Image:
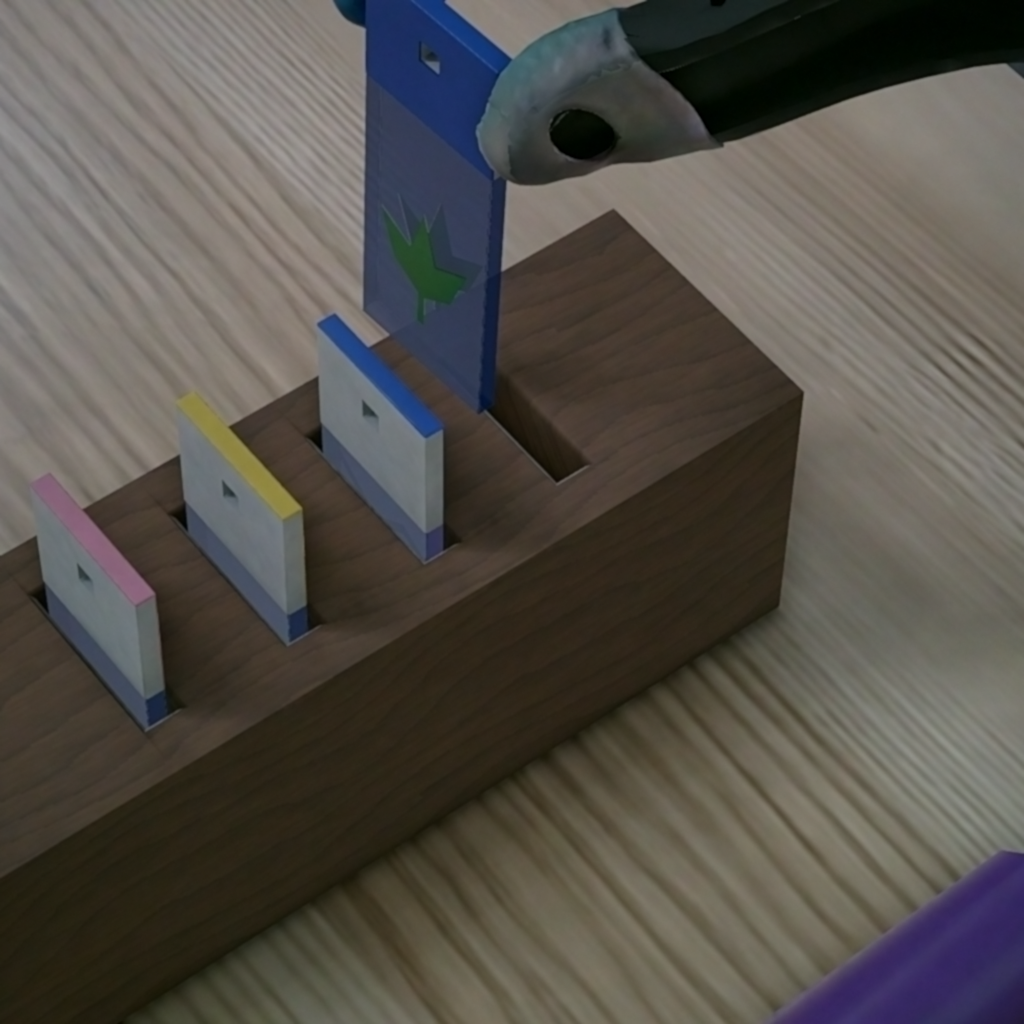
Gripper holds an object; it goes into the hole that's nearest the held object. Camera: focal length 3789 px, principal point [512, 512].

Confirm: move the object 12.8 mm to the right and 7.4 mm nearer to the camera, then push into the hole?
Not yet. Tilt the object's back end 3° further from the camera, pivoting on its bottom. Twist it 6° clockwise, as seen from its back end. Then make that move, and push it straight in.
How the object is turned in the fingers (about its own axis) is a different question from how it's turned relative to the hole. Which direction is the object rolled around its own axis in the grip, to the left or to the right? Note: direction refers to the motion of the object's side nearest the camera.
Right
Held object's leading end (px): [427, 357]
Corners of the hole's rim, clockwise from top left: [437, 360], [472, 340], [591, 462], [556, 483]
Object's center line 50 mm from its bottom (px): [435, 138]
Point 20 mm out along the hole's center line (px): [515, 322]
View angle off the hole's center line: 39°
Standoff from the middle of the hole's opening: 3.3 mm
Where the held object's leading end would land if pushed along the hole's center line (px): [427, 371]
